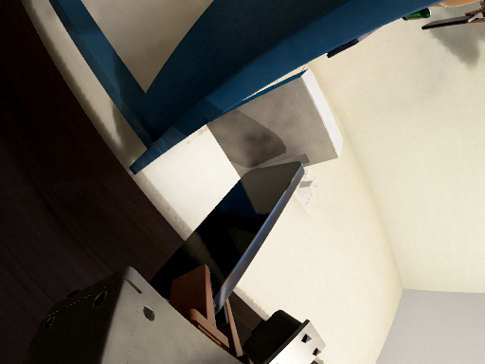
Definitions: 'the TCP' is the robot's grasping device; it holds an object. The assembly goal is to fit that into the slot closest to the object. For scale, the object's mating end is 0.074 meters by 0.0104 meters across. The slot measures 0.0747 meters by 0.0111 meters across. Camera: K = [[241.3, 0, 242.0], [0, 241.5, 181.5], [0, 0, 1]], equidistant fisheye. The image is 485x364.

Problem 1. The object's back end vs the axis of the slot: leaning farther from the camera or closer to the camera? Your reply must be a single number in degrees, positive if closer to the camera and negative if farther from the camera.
-3

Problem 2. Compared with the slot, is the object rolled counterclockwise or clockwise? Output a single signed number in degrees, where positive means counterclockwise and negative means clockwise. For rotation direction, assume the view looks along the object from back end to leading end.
-3

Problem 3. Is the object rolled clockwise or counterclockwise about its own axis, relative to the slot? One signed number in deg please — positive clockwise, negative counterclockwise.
3

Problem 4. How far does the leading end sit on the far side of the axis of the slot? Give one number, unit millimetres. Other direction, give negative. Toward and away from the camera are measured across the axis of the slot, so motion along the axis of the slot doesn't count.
-2.1

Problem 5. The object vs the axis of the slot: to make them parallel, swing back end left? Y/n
no

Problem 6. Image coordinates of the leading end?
(275, 169)

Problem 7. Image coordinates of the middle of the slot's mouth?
(277, 166)

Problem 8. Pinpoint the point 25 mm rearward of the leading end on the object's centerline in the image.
(265, 182)

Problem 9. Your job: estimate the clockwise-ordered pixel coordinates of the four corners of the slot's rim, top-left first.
(248, 170), (305, 153), (310, 162), (253, 178)

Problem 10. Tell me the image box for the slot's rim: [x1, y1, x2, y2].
[248, 153, 310, 178]

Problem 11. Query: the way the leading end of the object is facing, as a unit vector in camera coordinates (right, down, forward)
[0.50, -0.57, 0.65]

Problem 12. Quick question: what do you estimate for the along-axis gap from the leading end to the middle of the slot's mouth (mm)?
7.8

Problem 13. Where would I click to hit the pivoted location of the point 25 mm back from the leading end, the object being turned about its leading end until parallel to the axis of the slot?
(267, 182)

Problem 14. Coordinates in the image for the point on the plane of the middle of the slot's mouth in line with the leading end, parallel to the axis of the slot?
(278, 165)
